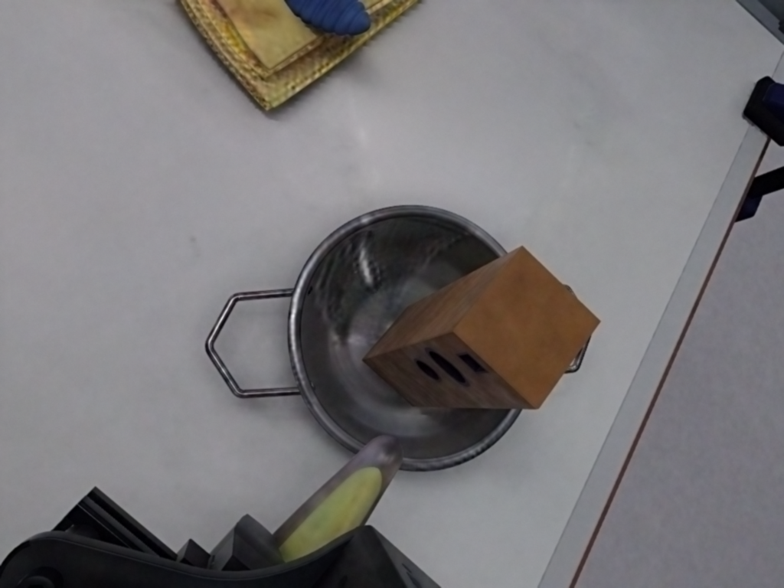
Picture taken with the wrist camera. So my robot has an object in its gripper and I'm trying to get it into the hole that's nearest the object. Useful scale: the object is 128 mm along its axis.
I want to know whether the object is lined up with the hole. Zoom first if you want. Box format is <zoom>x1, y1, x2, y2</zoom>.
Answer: <zoom>270, 248, 610, 588</zoom>
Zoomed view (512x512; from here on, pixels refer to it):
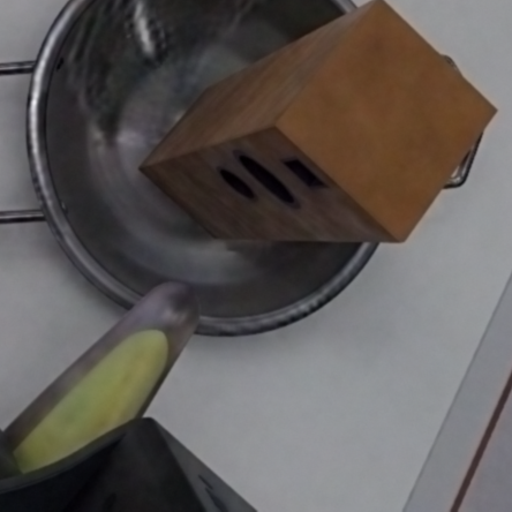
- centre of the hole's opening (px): (267, 179)
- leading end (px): (192, 287)
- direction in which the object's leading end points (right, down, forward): [0.67, -0.70, 0.24]
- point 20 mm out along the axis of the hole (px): (201, 262)
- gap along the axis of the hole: 24.2 mm
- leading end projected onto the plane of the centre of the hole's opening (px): (271, 188)
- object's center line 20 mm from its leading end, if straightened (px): (121, 377)
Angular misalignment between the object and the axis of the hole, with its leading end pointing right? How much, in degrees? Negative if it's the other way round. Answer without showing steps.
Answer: 2.5
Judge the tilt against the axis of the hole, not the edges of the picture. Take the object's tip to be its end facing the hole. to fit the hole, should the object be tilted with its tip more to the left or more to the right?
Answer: left
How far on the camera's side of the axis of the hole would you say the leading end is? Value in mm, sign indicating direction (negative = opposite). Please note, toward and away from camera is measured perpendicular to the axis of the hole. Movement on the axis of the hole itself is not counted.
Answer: -3.0
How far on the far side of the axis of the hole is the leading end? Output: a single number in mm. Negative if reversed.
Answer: 3.0
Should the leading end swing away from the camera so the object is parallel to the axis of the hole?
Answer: yes
